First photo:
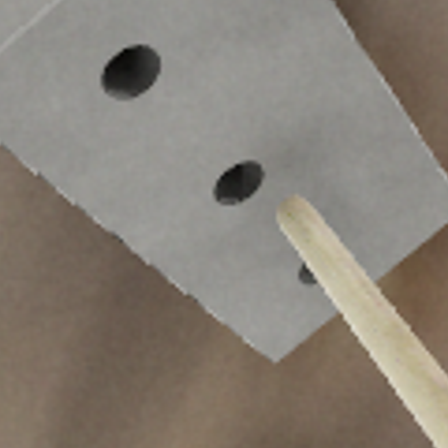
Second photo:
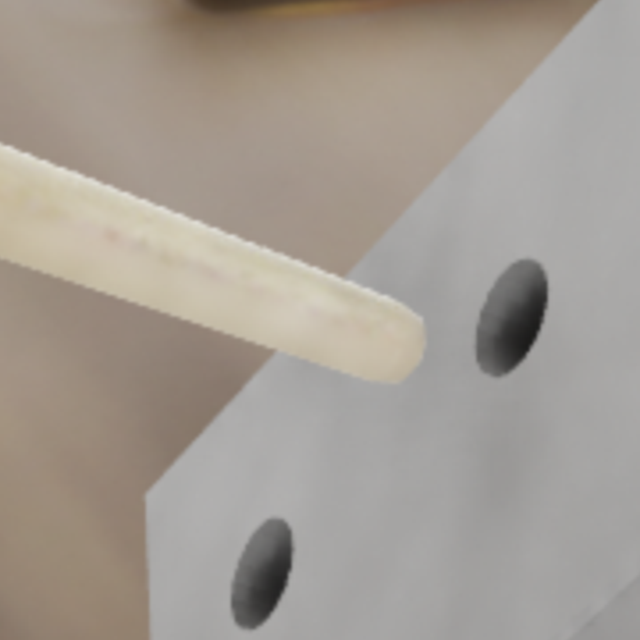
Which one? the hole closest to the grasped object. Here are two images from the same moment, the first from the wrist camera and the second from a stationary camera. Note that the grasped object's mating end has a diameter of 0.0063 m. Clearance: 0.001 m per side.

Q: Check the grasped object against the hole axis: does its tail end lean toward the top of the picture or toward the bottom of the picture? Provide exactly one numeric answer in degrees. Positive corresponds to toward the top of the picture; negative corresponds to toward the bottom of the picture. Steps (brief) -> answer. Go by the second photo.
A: Leading end at [415, 352]
20 mm back along its center line: [151, 255]
If it were straight, that would be at [152, 256]
The difference has a component of 0.1 px toward the top of the picture
At about 15.9 px/mm, that's 0.1 / 15.9 = 0.0 mm
Its tail end leans asin(0.0 / 20) = 0° that way
Answer: 0

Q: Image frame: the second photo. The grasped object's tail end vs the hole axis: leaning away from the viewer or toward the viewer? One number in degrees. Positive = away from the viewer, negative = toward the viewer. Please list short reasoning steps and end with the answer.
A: If it were straight, the grasped object would be seen about 62° from end-on
It's seen about 63° from end-on
Its tail end leans 63 - 62 = 1° away from the viewer, so its leading end points toward the viewer
Answer: 1

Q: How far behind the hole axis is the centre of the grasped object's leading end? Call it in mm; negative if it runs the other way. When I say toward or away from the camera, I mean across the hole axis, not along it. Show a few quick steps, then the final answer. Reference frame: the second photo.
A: The second photo: leading end at [415, 352], hole at [511, 317]
The first photo: leading end at [286, 203], hole at [239, 183]
Let g be the gap along the axis, d the offset away from the second photo's camera, and s the offset downward in the second photo
s ≈ 4.4 mm
In the second photo it looks 5.1 mm out along the axis: 0.87 g + 0.49 d - 0.01 s = 5.1
In the first photo it looks 3.9 mm across the axis (right is positive): -0.68 d + 0.73 s = 3.9
Solving: g = 6.5 mm, d = -1.0 mm
Answer: -1.0
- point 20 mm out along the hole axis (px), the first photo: [307, 275]
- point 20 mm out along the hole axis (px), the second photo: [256, 221]
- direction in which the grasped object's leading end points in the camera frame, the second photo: [0.82, 0.34, 0.46]
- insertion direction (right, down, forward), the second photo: [0.82, 0.34, 0.47]
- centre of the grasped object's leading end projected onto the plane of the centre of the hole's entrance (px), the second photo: [494, 381]
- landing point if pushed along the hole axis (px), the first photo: [265, 175]

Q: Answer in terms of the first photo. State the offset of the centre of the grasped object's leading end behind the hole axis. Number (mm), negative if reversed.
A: 2.3

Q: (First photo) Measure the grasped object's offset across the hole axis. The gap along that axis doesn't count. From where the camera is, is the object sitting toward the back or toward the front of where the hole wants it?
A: back

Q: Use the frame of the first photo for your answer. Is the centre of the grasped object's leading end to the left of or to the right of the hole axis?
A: right
